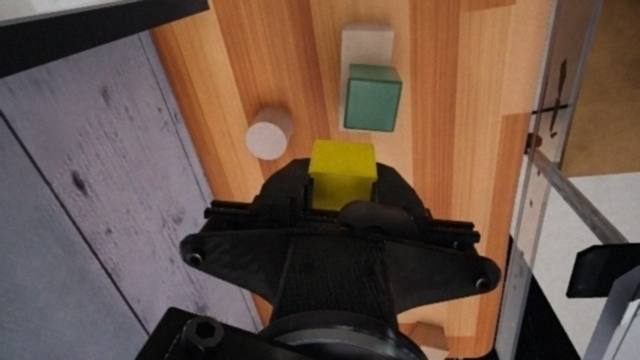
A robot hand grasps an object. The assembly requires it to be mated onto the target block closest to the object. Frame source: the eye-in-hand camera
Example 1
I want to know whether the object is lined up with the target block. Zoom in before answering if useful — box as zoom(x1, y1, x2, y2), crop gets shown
zoom(250, 0, 480, 230)
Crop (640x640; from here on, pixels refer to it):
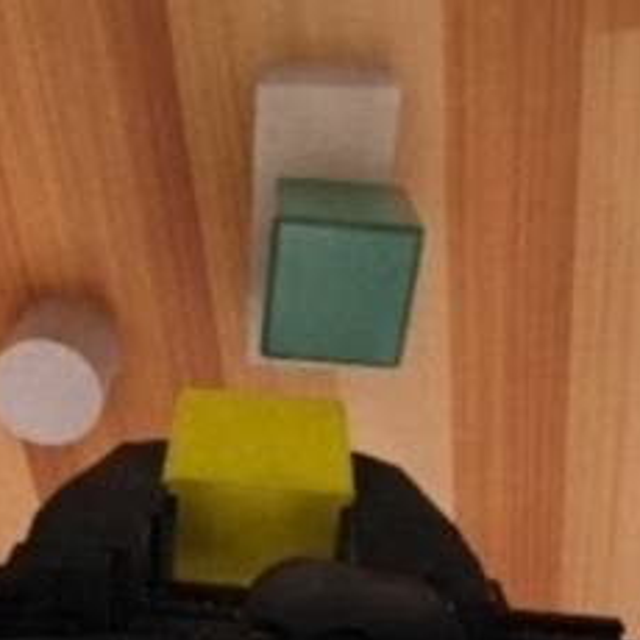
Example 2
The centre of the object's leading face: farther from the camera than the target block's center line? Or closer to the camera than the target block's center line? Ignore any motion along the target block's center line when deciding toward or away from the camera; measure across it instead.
farther
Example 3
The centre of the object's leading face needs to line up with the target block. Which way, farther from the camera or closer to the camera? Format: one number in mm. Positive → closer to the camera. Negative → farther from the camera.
21
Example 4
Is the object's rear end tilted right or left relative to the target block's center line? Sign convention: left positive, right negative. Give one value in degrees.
0
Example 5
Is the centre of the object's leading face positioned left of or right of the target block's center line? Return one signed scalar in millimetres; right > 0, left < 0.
-15
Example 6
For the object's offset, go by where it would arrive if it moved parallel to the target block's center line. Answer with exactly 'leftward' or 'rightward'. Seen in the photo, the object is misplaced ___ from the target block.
leftward
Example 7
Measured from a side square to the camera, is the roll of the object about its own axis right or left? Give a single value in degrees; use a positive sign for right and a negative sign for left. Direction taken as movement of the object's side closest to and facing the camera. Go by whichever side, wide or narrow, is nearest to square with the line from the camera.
2
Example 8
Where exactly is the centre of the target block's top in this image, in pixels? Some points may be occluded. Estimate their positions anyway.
(339, 297)
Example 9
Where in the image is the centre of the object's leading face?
(256, 460)
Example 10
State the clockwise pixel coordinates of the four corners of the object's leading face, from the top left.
(180, 384), (346, 398), (326, 530), (174, 517)
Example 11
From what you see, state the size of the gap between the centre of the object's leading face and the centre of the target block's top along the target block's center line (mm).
26 mm
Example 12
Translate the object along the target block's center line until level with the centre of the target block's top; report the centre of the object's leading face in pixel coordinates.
(260, 397)
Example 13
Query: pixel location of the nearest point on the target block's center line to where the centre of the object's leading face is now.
(345, 351)
